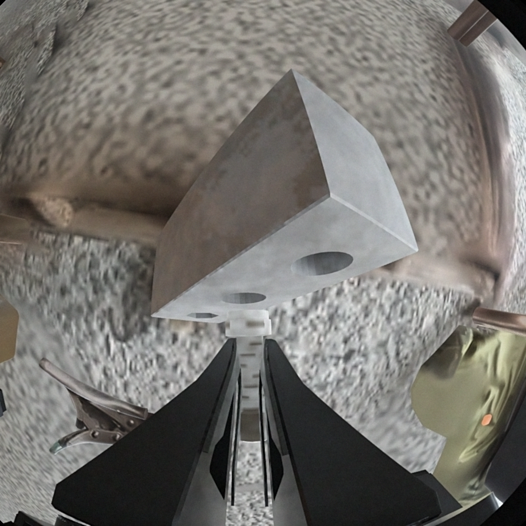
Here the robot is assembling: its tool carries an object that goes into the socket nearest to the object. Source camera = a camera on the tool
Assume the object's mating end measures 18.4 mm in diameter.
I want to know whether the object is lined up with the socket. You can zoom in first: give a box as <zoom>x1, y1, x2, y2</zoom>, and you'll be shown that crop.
<zoom>150, 220, 390, 460</zoom>
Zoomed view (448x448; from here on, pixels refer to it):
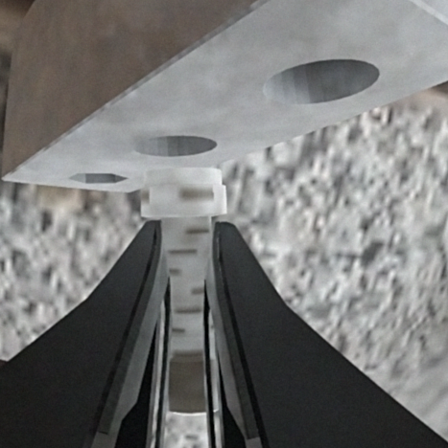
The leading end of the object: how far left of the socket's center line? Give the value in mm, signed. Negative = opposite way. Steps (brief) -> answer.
Leading end at (182, 170), socket at (174, 147)
Gap along the axis ≈ 7.1 mm
Pushed straight in, it lands at (180, 139)
Its miss has a component of 6.4 px right
Scale that way ≈ 4.32 px/mm
Offset = 6.4 / 4.32 = 1.5 mm
Final answer: -1.5
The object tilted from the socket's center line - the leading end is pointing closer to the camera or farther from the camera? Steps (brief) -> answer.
Leading end at (182, 170)
50 mm back along its center line: (192, 389)
If it were straight, that would be at (194, 394)
The difference has a component of 4.5 px farther from the camera
At about 1.16 px/mm, that's 4.5 / 1.16 = 3.9 mm
Its back end leans asin(3.9 / 50) = 4° that way, so its leading end points closer to the camera
Final answer: closer
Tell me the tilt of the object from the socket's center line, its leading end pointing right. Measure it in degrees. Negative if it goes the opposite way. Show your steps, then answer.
Leading end at (182, 170)
50 mm back along its center line: (192, 389)
If it were straight, that would be at (194, 394)
The difference has a component of 1.9 px left
At about 4.68 px/mm, that's 1.9 / 4.68 = 0.4 mm
Its back end leans asin(0.4 / 50) = 0° that way
Final answer: 0
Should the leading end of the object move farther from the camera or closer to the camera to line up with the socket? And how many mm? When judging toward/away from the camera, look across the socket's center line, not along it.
6.7 mm farther
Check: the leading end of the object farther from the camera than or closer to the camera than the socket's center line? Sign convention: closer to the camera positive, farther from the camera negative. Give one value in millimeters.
6.7
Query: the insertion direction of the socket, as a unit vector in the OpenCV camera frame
[-0.06, -0.92, 0.38]
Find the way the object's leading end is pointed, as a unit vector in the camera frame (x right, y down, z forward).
[-0.05, -0.95, 0.31]
